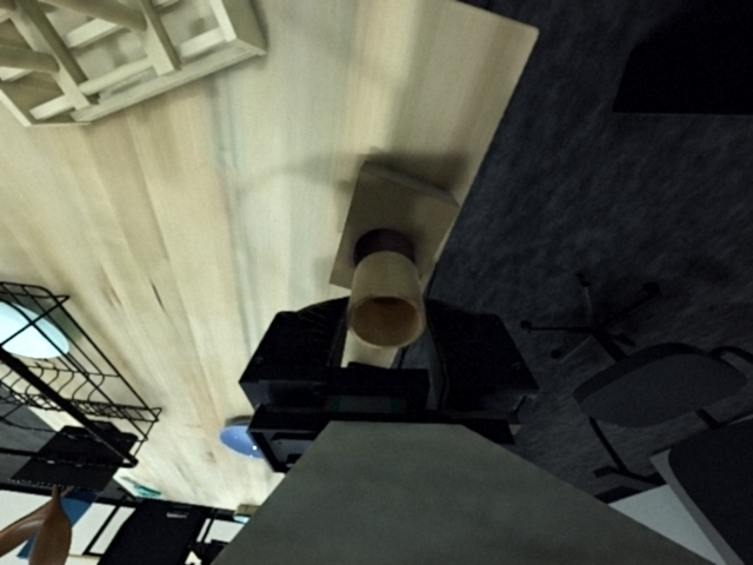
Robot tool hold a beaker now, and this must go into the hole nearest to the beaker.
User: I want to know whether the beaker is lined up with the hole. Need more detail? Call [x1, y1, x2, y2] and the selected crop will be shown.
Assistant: [280, 180, 460, 360]
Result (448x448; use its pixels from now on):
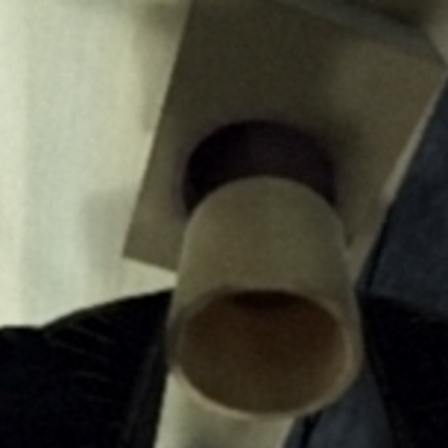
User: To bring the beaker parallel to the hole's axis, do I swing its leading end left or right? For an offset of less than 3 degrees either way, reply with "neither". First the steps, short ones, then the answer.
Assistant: Leading end at [263, 246]
50 mm back along its center line: [263, 340]
If it were straight, that would be at [258, 340]
The difference has a component of 4.7 px right
At about 3.34 px/mm, that's 4.7 / 3.34 = 1.4 mm
Its rear end leans asin(1.4 / 50) = 2° that way, so its leading end points left
Answer: neither
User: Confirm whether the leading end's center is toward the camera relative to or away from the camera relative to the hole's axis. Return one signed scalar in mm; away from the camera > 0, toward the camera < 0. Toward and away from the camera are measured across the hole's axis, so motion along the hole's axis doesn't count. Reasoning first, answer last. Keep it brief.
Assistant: Leading end at [263, 246], hole at [258, 193]
Gap along the axis ≈ 17.0 mm
Pushed straight in, it lands at [265, 221]
Its miss has a component of 27.8 px away from the camera
Scale that way ≈ 2.24 px/mm
Offset = 27.8 / 2.24 = 12.4 mm
Answer: 12.4
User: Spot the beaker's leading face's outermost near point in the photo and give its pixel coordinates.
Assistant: [268, 175]
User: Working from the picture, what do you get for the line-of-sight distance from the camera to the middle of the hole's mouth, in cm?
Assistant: 22.9 cm
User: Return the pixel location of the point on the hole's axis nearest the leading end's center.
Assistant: [256, 216]
